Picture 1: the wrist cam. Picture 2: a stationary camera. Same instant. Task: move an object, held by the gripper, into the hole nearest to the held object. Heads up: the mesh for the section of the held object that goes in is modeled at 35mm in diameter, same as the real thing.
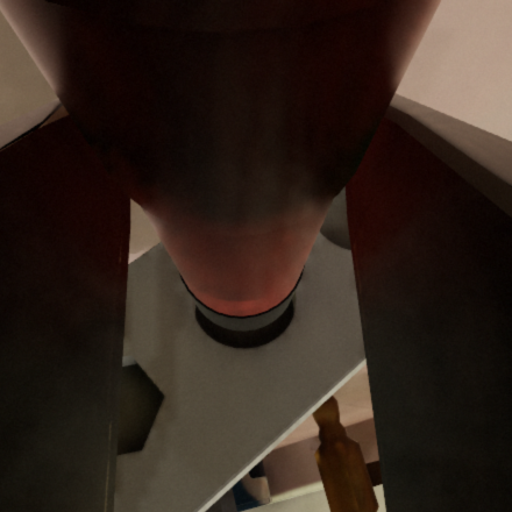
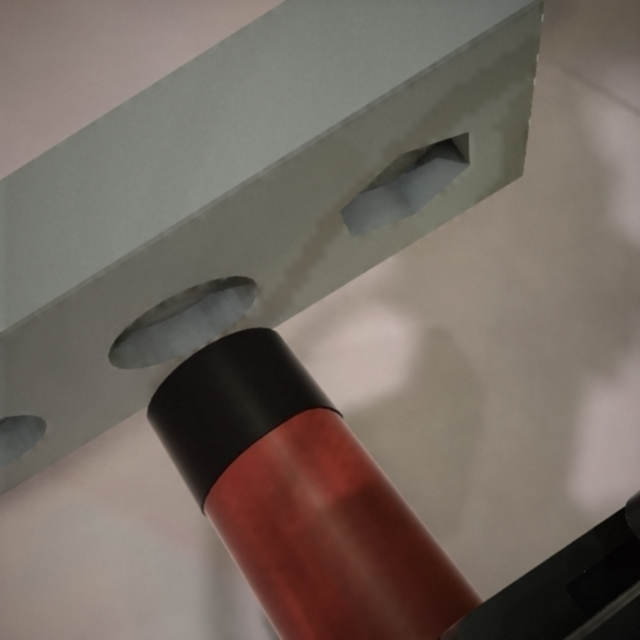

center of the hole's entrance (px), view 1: (244, 299)
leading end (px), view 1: (242, 279)
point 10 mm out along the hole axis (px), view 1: (243, 286)
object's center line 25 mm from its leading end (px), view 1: (241, 253)
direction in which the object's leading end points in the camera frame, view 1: [-0.05, 0.17, 0.98]
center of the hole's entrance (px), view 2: (185, 324)
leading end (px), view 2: (216, 380)
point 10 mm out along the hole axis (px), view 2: (205, 361)
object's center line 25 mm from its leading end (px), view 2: (277, 469)
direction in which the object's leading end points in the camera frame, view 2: [-0.56, -0.72, 0.41]
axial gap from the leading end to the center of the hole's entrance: 15.0 mm
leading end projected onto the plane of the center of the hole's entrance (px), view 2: (186, 324)
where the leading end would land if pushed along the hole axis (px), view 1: (243, 298)

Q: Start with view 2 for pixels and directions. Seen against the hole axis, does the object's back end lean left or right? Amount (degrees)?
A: 5° right

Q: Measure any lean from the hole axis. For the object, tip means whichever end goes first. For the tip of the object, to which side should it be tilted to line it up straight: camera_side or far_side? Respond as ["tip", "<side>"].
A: ["tip", "camera_side"]
